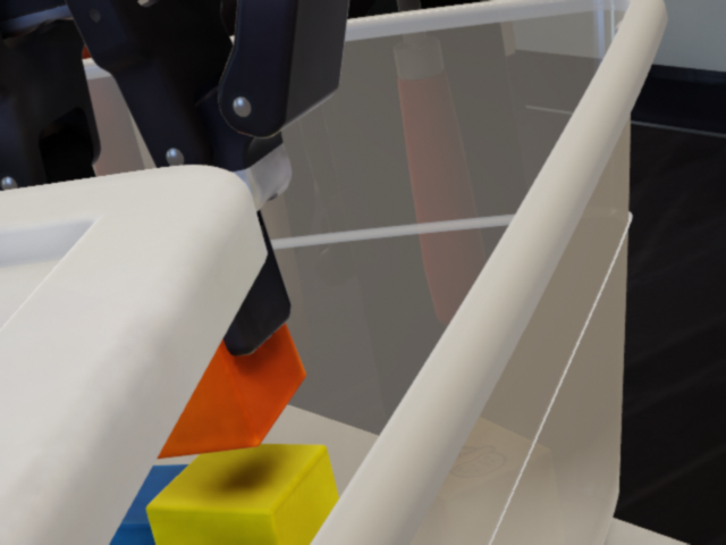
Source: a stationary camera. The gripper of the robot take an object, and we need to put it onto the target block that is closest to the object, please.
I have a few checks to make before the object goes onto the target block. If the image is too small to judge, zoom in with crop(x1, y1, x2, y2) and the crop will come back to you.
crop(90, 235, 400, 545)
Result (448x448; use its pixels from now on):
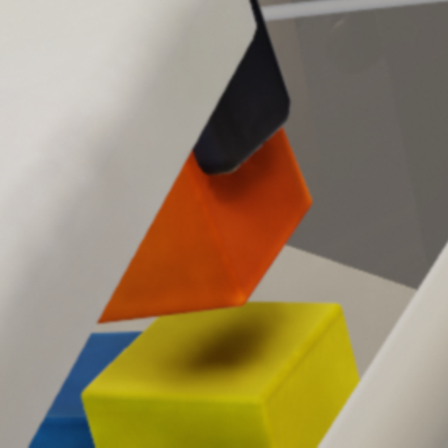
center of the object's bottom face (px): [196, 264]
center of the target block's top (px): [213, 344]
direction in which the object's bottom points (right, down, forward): [0.31, 0.88, 0.36]
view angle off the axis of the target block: 65°
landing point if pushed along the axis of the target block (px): [215, 343]
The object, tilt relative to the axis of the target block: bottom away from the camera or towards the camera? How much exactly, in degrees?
1° away
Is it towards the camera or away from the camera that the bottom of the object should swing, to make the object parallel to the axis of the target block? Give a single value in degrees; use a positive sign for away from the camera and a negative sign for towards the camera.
-1
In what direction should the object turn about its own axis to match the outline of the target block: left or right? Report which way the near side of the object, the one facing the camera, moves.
left
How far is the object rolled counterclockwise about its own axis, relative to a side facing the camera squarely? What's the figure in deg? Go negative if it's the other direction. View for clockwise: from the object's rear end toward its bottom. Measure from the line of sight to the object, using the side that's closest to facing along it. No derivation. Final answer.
-32
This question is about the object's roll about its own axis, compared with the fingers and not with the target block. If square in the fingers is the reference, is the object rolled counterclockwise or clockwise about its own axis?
counterclockwise
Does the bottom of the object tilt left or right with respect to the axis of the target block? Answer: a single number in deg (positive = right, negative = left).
7
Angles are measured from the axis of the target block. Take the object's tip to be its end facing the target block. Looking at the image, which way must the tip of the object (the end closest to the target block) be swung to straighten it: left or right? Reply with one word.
left
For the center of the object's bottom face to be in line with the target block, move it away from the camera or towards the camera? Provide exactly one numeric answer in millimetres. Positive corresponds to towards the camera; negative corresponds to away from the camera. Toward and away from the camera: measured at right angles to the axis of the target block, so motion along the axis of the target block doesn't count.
0.1
